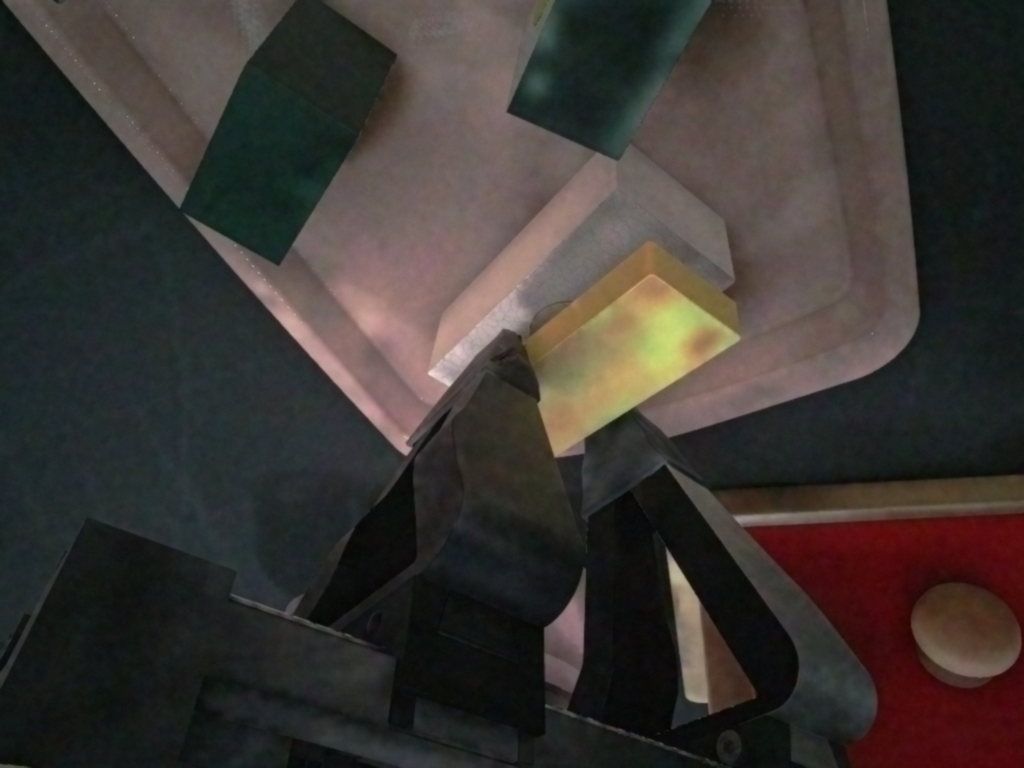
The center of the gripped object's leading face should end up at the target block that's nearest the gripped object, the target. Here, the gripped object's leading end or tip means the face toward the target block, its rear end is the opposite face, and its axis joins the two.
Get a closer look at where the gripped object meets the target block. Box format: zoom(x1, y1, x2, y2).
zoom(370, 50, 820, 500)
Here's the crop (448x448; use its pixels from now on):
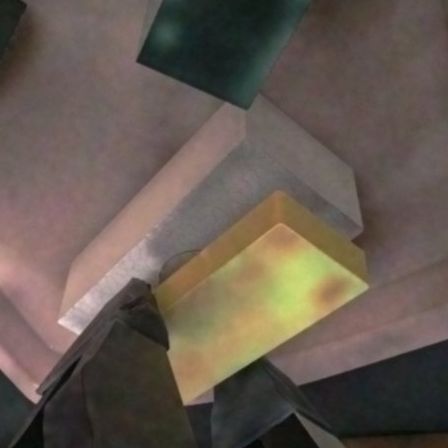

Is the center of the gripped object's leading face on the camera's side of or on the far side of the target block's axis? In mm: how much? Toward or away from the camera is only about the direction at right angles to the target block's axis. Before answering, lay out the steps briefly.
Leading end at (195, 316), target block at (198, 284)
Gap along the axis ≈ 10.9 mm
Pushed straight on, it lands at (197, 283)
Its miss has a component of 1.1 px towards the camera
Scale that way ≈ 3.21 px/mm
Offset = 1.1 / 3.21 = 0.3 mm
Answer: 0.3 mm to the camera's side

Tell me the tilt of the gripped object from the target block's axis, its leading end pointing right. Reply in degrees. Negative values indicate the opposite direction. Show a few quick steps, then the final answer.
Leading end at (195, 316)
10 mm back along its center line: (193, 351)
If it were straight, that would be at (193, 348)
The difference has a component of 0.2 px right
At about 4.69 px/mm, that's 0.2 / 4.69 = 0.0 mm
Its rear end leans asin(0.0 / 10) = 0° that way
Answer: 0

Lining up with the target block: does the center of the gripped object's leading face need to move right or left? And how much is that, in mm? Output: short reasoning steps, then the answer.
Leading end at (195, 316), target block at (198, 284)
Gap along the axis ≈ 10.9 mm
Pushed straight on, it lands at (197, 283)
Its miss has a component of 1.4 px left
Scale that way ≈ 4.31 px/mm
Offset = 1.4 / 4.31 = 0.3 mm
Answer: 0.3 mm right

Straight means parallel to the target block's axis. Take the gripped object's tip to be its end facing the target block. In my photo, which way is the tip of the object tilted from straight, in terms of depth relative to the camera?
Toward the camera

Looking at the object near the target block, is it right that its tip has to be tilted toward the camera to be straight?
No
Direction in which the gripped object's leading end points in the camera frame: [0.09, -0.76, 0.64]
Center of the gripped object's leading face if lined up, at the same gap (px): (196, 317)
